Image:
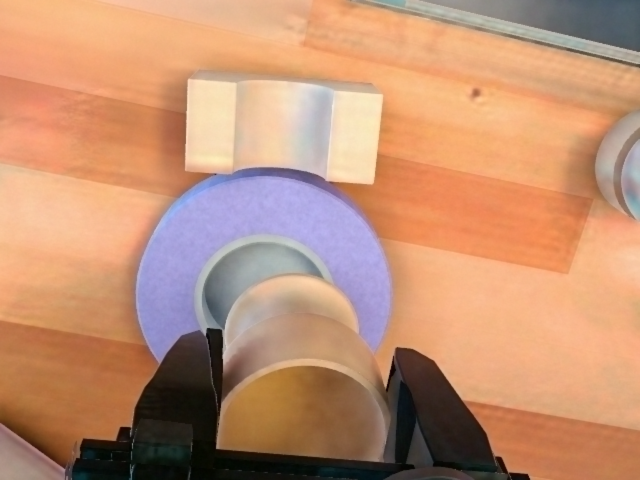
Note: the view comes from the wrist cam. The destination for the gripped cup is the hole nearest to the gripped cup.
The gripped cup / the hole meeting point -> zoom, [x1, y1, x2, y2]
[170, 110, 540, 480]
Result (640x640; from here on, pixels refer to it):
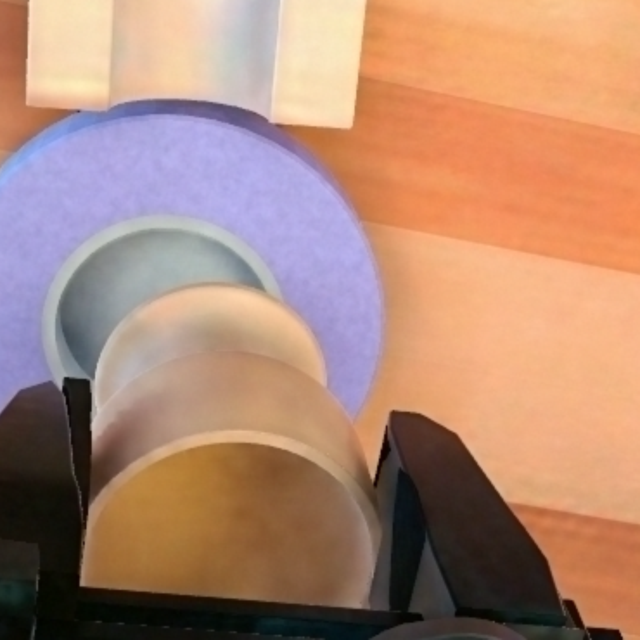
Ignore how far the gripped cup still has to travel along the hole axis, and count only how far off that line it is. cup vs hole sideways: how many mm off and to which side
8.9 mm, right
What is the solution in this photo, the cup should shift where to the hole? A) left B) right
A
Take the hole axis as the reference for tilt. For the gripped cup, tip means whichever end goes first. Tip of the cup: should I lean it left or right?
Right.
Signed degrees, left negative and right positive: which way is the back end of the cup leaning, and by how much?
+1.7°
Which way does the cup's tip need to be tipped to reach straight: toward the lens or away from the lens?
Away from the lens, by 3.4°.
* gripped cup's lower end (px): (211, 386)
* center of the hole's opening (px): (165, 331)
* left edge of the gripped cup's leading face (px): (94, 389)
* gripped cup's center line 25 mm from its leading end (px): (218, 457)
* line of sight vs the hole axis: 22.7 degrees
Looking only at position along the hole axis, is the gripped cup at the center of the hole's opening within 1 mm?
no
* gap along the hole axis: 26.4 mm
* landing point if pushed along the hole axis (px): (208, 330)
